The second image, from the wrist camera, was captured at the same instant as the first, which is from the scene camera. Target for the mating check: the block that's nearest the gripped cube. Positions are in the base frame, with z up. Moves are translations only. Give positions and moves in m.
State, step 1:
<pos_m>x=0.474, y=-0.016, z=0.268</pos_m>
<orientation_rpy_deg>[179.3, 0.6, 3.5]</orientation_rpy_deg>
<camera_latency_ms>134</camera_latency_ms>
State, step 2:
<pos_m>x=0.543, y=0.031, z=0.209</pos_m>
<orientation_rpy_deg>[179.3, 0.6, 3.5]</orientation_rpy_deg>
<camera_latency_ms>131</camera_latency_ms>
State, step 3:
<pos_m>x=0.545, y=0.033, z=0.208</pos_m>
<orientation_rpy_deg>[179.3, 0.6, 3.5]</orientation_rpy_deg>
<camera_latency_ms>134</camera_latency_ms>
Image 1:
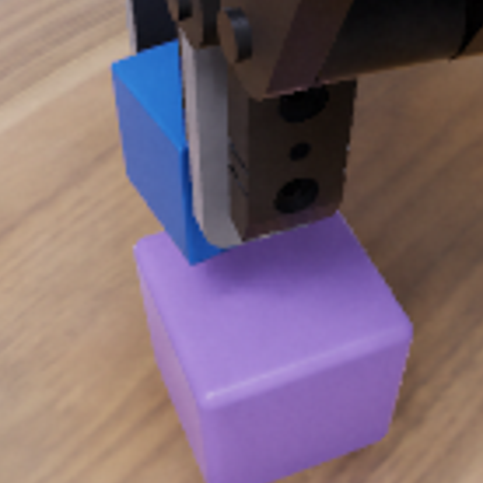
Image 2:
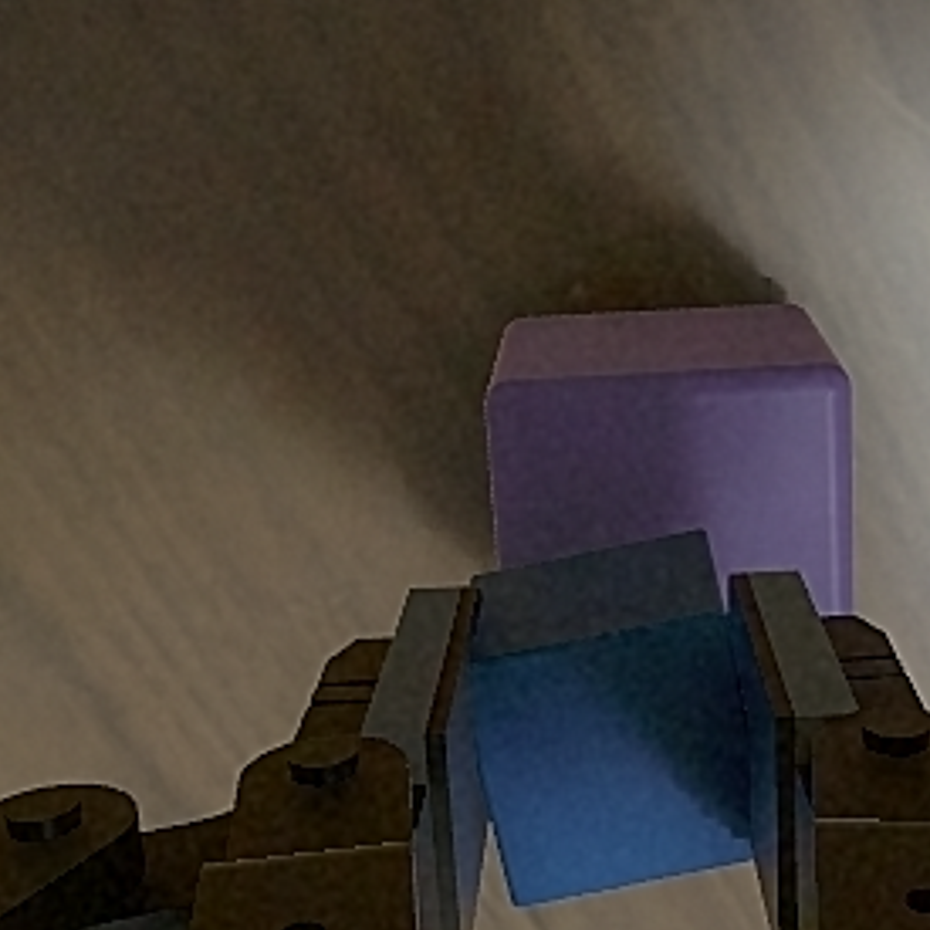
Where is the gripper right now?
x=0.545, y=0.033, z=0.208
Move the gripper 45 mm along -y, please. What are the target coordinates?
x=0.545, y=-0.012, z=0.208
